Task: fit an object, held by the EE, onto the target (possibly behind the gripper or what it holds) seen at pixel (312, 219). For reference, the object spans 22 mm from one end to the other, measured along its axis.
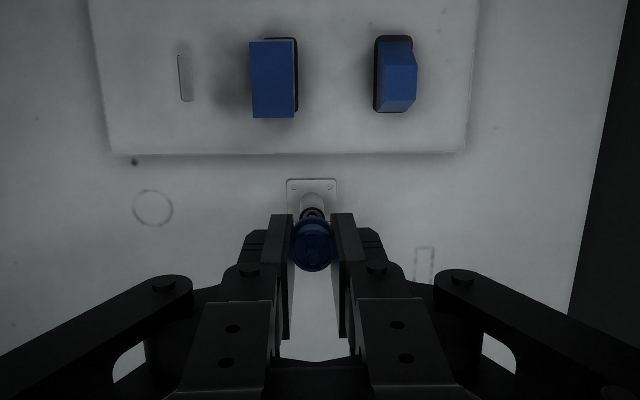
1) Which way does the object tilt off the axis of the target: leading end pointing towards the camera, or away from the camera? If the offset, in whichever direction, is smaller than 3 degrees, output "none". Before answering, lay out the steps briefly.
If it were straight, the object would be seen about 24° from end-on
It's seen about 16° from end-on
Its tail end leans 24 - 16 = 8° towards the camera, so its leading end points away from the camera
Final answer: Away
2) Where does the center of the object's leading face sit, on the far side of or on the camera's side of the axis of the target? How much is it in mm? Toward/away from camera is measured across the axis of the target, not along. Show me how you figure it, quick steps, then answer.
Leading end at (312, 237), target at (312, 219)
Gap along the axis ≈ 1.9 mm
Pushed straight on, it lands at (312, 234)
Its miss has a component of 15.0 px away from the camera
Scale that way ≈ 2.8 px/mm
Offset = 15.0 / 2.8 = 5.4 mm
Final answer: Far side, 5.4 mm
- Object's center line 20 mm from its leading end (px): (312, 256)
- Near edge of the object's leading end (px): (311, 215)
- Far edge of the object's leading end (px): (312, 258)
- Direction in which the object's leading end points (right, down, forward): [-0.02, -0.21, 0.98]
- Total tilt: 8 degrees
